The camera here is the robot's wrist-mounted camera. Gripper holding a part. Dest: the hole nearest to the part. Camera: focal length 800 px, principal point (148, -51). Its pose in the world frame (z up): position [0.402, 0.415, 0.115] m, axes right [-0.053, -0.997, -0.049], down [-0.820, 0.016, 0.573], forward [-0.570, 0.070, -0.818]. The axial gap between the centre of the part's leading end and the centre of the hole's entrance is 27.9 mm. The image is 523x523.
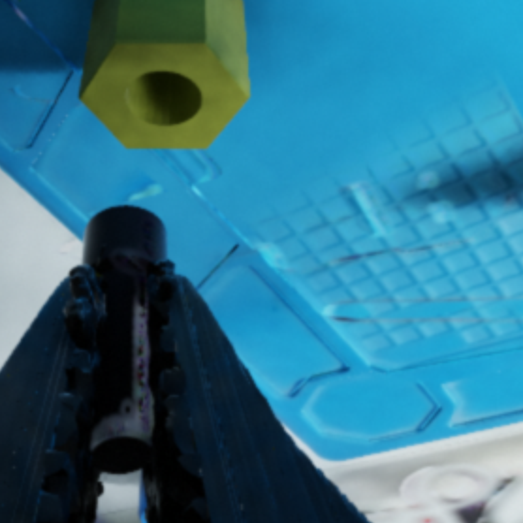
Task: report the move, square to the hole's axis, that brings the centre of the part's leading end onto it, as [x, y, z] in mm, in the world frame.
[-4.1, -3.7, 0.0]
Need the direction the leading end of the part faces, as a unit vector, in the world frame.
[-0.17, 0.07, -0.98]
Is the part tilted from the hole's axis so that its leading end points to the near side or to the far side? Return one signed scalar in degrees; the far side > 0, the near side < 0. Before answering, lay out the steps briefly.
Leading end at (125, 236)
20 mm back along its center line: (123, 380)
If it were straight, that would be at (111, 400)
The difference has a component of 16.7 px to the near side
At about 4.78 px/mm, that's 16.7 / 4.78 = 3.5 mm
Its tail end leans asin(3.5 / 20) = 10° that way, so its leading end points to the far side
Answer: 10
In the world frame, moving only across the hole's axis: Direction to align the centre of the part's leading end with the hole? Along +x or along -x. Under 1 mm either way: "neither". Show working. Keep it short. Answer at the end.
Move right ≈ 4.1 mm, along [-0.10, -1.00, 0.00]
Move to the far side ≈ 3.7 mm, along [-1.00, 0.10, 0.00]
x: 4.1 × -0.1 + 3.7 × -1.0 = -4.1 mm
Answer: -x
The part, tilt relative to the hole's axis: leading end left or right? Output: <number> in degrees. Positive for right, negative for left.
-3
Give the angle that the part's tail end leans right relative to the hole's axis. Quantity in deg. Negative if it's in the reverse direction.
3
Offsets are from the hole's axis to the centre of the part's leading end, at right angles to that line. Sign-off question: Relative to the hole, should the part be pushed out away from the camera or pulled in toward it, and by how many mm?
Out away from the camera, 3.7 mm
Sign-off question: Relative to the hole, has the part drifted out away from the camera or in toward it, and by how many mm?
In toward the camera, 3.7 mm
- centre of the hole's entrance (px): (163, 99)
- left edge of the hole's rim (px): (125, 96)
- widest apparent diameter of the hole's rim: 77 px
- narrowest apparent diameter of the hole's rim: 54 px
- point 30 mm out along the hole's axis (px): (155, 270)
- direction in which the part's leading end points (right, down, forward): [-0.02, -0.42, 0.91]
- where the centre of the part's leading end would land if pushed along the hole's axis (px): (138, 80)
